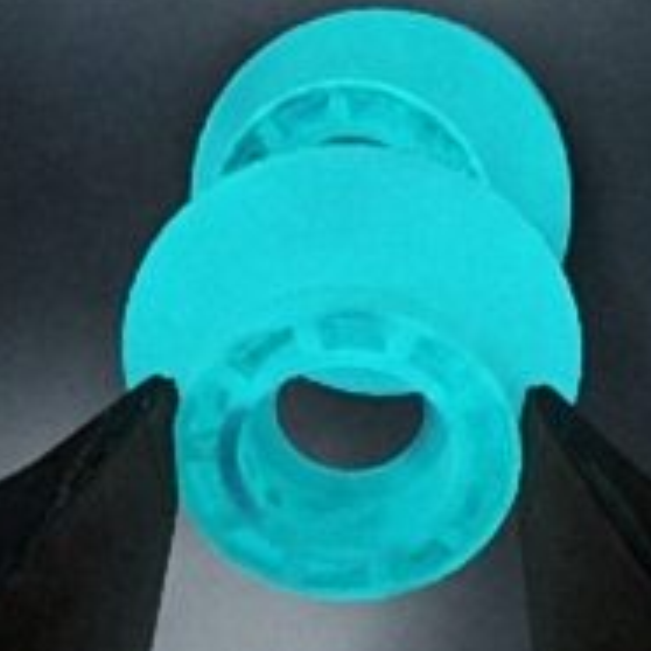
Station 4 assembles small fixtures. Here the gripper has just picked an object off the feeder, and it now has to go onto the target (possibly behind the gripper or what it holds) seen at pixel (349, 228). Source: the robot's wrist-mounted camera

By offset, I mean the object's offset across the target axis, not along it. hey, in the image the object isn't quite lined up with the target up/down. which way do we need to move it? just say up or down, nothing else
up

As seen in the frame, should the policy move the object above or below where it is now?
Above

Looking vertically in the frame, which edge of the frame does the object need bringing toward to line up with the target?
The top edge

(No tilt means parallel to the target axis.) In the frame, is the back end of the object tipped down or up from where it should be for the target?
down

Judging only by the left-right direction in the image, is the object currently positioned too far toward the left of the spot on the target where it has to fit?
No

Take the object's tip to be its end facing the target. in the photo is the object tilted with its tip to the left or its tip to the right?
left

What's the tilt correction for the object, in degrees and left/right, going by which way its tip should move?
8° right

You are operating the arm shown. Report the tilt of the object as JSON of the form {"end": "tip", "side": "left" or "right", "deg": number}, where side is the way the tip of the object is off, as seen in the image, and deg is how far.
{"end": "tip", "side": "left", "deg": 8}
